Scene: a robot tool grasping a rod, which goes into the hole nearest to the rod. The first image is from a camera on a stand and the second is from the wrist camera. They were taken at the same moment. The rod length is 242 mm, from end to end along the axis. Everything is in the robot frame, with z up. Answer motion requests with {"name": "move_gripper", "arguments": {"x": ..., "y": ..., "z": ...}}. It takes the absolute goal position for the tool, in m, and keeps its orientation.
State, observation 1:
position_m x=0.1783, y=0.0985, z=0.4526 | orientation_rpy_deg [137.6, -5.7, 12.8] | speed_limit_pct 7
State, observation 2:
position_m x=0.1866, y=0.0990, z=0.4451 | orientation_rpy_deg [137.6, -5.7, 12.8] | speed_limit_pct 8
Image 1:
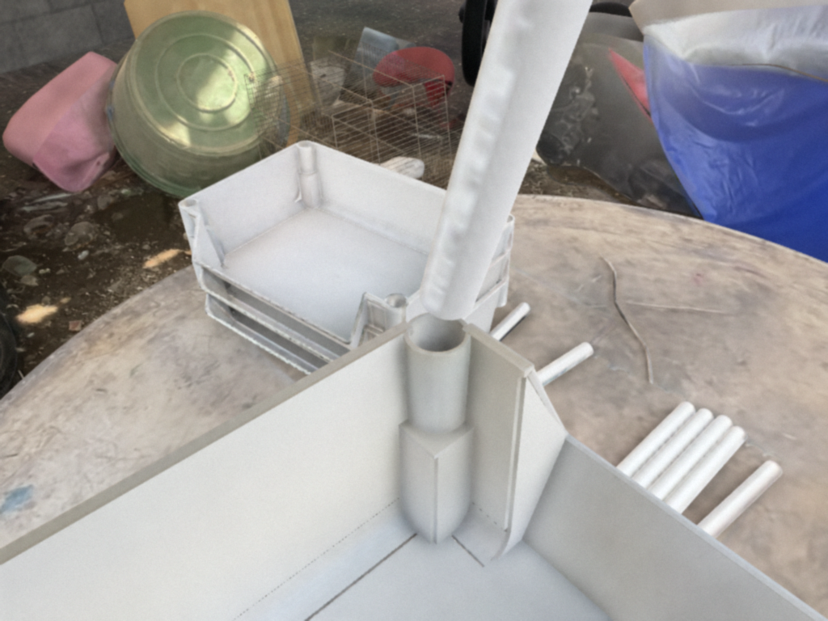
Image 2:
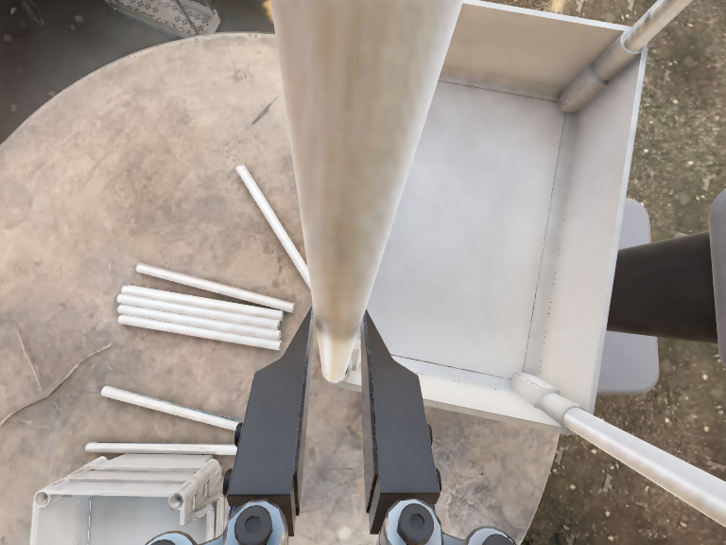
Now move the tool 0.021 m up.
{"name": "move_gripper", "arguments": {"x": 0.1866, "y": 0.0990, "z": 0.4661}}
